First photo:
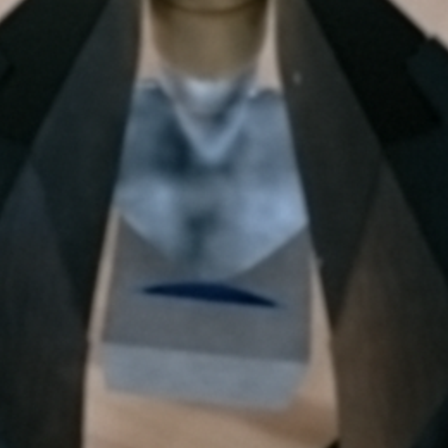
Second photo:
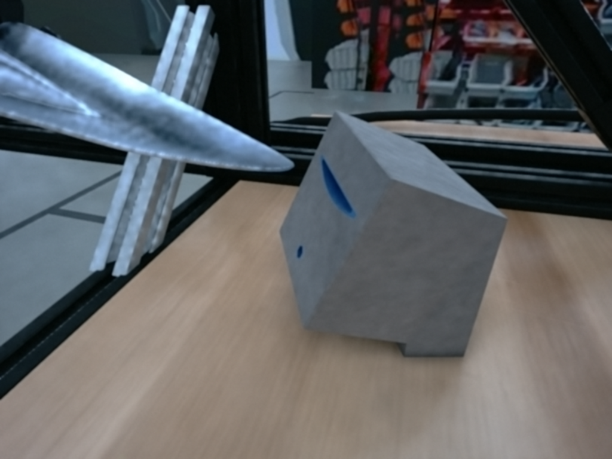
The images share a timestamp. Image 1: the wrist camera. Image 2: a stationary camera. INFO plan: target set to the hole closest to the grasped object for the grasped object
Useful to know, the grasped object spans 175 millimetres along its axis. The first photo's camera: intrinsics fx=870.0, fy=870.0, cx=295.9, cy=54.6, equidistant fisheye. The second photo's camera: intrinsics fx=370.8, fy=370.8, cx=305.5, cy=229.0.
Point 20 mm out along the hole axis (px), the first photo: (217, 256)

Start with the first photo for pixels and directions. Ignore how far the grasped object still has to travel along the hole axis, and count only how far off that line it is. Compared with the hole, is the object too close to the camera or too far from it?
Too close

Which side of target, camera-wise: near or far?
Near.
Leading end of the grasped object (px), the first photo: (212, 279)
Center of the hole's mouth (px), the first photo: (210, 292)
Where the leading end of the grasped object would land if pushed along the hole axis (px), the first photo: (207, 304)
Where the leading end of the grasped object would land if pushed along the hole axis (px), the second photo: (337, 179)
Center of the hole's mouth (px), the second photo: (333, 187)
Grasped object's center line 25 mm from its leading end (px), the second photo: (203, 139)
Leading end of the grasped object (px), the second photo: (293, 165)
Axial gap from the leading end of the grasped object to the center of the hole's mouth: 14 mm
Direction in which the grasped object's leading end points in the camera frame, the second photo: [0.87, 0.17, 0.46]

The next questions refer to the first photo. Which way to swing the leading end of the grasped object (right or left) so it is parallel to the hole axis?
Left
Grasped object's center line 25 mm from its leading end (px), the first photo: (211, 226)

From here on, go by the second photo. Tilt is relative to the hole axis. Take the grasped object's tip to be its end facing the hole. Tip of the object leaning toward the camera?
No

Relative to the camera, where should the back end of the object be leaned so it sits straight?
Away from the camera
